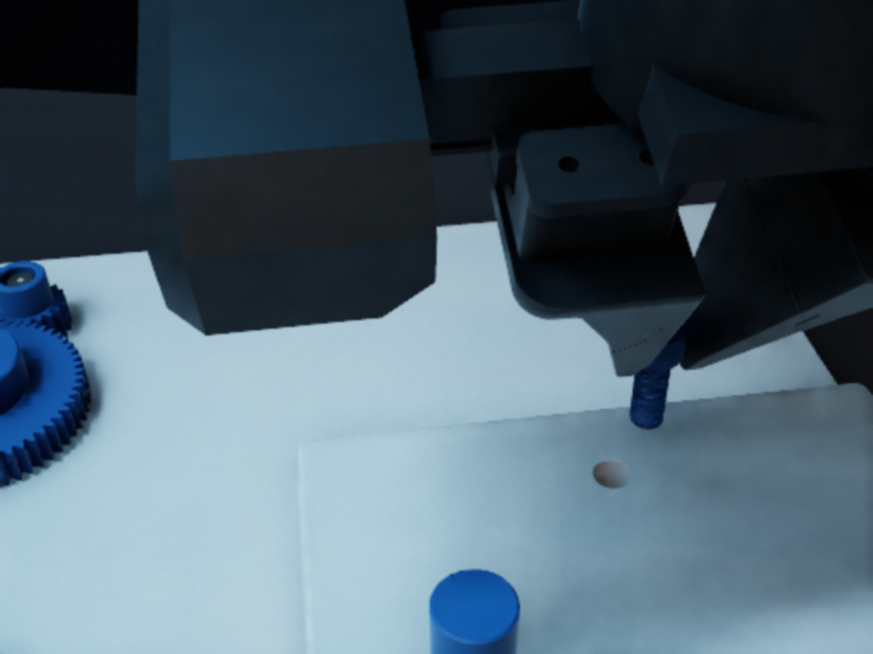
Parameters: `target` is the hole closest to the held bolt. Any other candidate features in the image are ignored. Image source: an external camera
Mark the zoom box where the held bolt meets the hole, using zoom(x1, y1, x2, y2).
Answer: zoom(560, 330, 750, 520)
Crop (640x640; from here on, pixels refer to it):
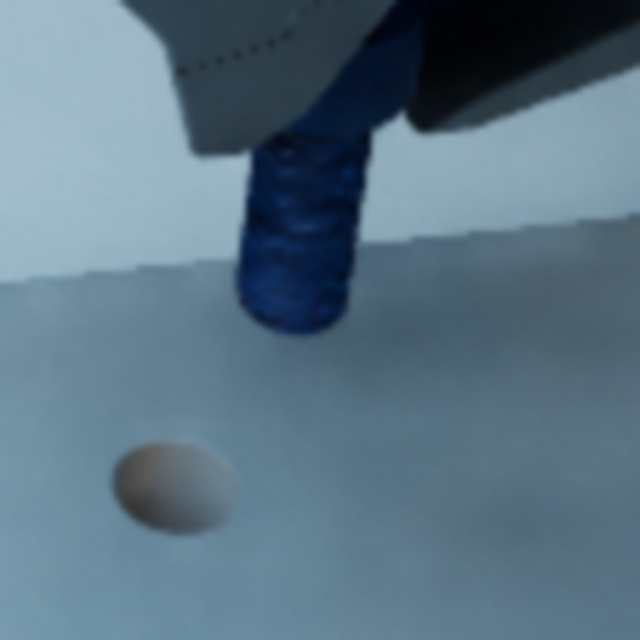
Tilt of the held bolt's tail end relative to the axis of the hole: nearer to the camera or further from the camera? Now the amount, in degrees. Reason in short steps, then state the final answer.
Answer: Bottom at (291, 295)
10 mm back along its center line: (305, 189)
If it were straight, that would be at (307, 188)
The difference has a component of 1.2 px nearer to the camera
At about 9.66 px/mm, that's 1.2 / 9.66 = 0.1 mm
Its tail end leans asin(0.1 / 10) = 1° that way, so its bottom points further from the camera
Answer: 1 degree nearer
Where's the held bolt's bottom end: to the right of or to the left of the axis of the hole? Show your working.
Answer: Bottom at (291, 295), hole at (176, 485)
Gap along the axis ≈ 14.4 mm
Pushed straight in, it lands at (268, 440)
Its miss has a component of 83.8 px to the right
Scale that way ≈ 14.06 px/mm
Offset = 83.8 / 14.06 = 6.0 mm
Answer: right
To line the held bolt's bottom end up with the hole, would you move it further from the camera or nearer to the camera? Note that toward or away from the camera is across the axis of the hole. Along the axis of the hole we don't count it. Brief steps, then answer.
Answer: Bottom at (291, 295), hole at (176, 485)
Gap along the axis ≈ 14.4 mm
Pushed straight in, it lands at (268, 440)
Its miss has a component of 60.2 px further from the camera
Scale that way ≈ 9.98 px/mm
Offset = 60.2 / 9.98 = 6.0 mm
Answer: nearer
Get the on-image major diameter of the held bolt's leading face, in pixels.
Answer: 114
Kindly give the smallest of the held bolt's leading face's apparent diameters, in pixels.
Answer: 78
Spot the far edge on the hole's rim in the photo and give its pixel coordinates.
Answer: (183, 440)
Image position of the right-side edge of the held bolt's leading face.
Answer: (348, 303)
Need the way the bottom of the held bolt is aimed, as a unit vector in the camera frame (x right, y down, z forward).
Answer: [0.03, 0.77, 0.63]
